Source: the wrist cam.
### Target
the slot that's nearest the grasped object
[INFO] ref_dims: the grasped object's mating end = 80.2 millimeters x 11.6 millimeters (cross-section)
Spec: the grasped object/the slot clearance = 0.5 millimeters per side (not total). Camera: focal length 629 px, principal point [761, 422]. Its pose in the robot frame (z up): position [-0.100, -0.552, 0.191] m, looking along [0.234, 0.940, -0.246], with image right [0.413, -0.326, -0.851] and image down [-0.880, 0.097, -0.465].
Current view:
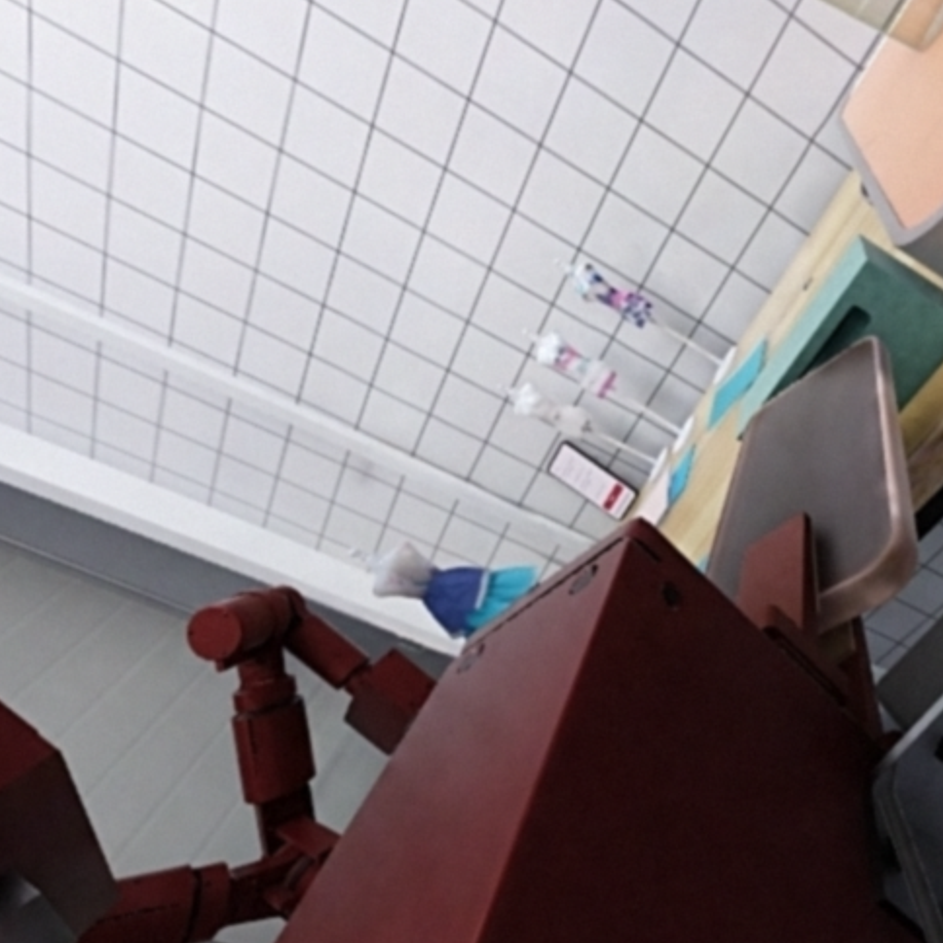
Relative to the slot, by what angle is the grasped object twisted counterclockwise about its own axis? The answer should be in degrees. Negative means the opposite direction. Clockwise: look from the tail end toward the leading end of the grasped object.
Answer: -19
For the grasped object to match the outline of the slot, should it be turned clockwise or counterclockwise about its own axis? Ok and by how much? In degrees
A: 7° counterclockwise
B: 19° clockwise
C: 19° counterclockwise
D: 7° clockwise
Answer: C
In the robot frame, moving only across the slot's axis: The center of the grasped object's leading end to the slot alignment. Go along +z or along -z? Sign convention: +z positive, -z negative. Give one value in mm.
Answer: -2.9
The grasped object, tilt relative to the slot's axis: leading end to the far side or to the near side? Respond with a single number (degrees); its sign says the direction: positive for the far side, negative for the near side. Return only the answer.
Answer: +4
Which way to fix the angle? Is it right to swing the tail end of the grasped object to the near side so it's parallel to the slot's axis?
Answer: no
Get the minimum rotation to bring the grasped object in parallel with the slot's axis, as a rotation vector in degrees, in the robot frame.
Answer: [4, -4, 0]
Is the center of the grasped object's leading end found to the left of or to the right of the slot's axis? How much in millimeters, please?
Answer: left, 1.2 mm
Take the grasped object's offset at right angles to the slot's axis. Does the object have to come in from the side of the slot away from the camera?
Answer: No
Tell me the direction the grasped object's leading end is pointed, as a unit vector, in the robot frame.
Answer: [0.67, 0.73, -0.09]
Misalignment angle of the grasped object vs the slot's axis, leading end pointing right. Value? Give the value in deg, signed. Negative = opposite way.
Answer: +4
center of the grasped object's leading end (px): [815, 381]
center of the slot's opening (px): [817, 372]
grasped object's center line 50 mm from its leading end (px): [810, 429]
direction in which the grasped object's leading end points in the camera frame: [0.12, -0.48, 0.87]
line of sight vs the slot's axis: 27°
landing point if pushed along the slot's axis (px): [814, 366]
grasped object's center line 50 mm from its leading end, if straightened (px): [818, 435]
